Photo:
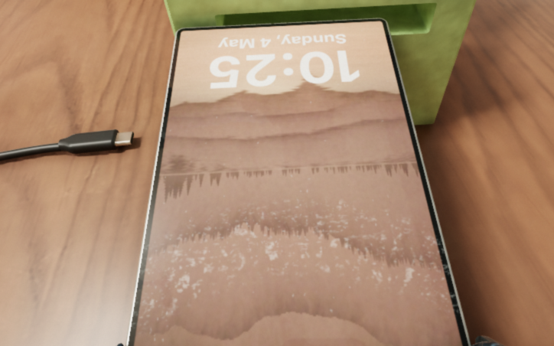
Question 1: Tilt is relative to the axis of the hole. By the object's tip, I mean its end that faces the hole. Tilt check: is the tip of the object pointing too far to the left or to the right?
right
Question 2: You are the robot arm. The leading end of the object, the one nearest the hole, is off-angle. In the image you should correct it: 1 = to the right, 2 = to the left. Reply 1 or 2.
2
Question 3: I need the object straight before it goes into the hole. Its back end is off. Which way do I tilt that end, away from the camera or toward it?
Toward the camera.
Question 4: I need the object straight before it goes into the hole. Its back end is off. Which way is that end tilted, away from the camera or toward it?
Away from the camera.
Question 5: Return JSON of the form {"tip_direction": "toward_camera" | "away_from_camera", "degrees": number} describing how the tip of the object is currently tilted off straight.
{"tip_direction": "toward_camera", "degrees": 10}
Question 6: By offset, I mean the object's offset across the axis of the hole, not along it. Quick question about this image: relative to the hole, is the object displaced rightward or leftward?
It's displaced leftward.
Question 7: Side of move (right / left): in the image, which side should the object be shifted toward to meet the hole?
Right
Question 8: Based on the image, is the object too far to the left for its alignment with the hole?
Yes
